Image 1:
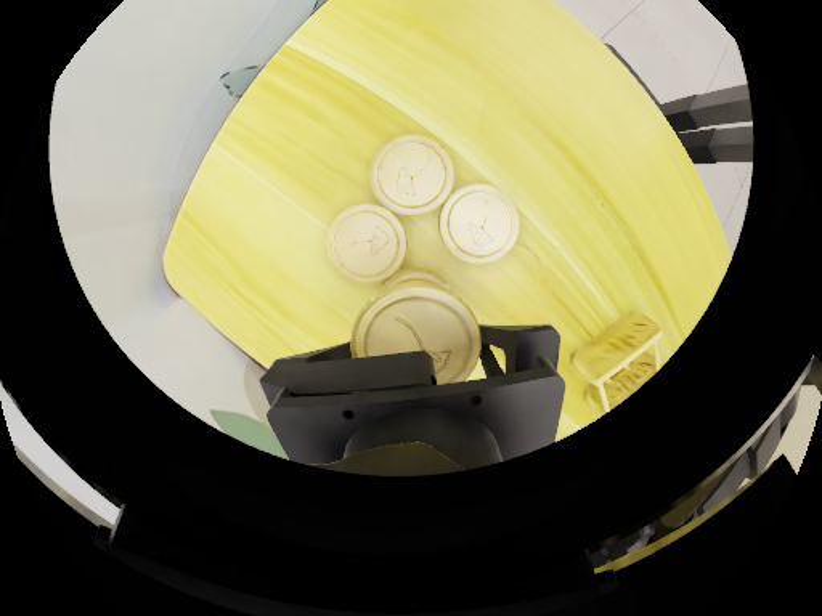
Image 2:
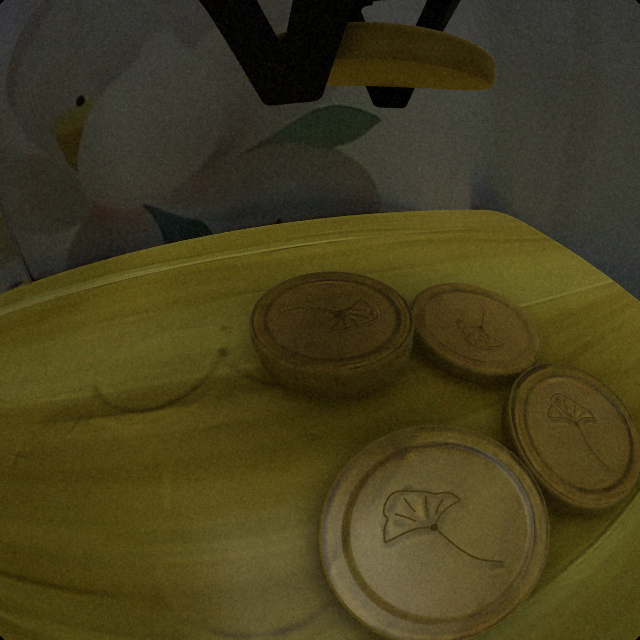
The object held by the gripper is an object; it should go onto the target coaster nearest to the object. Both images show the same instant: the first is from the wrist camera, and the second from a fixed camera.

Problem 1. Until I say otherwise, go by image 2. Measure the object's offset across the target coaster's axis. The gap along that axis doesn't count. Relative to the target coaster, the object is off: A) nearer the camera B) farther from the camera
A

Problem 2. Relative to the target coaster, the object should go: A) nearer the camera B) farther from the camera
B

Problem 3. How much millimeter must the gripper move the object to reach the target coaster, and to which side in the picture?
13.7 mm to the left
